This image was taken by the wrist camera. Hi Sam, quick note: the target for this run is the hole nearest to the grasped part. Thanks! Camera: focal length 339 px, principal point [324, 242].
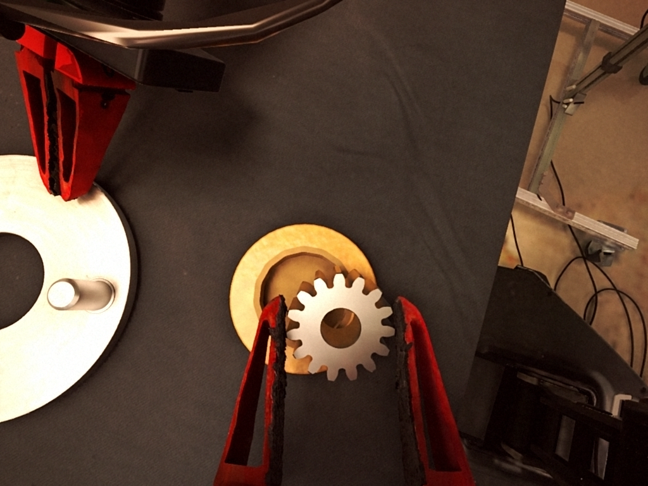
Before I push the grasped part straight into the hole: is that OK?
Not yet. Tilt the grasped part's top 13° toward the top of the picture, pivoting on its lower end. Move the grasped part 15 mm left and 7 mm toward the top of the picture. Then slide it straight in.

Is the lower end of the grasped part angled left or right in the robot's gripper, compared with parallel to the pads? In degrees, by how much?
2° left

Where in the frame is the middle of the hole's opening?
[304, 296]

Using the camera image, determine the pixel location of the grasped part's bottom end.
[337, 312]

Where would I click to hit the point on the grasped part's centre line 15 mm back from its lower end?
[339, 320]

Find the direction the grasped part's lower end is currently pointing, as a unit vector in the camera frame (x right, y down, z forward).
[-0.01, -0.04, 1.00]

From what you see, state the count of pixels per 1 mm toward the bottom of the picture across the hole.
2.1

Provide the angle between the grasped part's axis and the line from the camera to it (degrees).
14

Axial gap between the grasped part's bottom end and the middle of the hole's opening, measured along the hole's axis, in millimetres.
Unclear when looking along the axis: about 6 to 24 mm. A look from the side would settle it.

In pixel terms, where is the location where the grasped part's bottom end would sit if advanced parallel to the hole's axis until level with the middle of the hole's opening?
[336, 311]

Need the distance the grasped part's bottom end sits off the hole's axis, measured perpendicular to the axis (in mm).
17
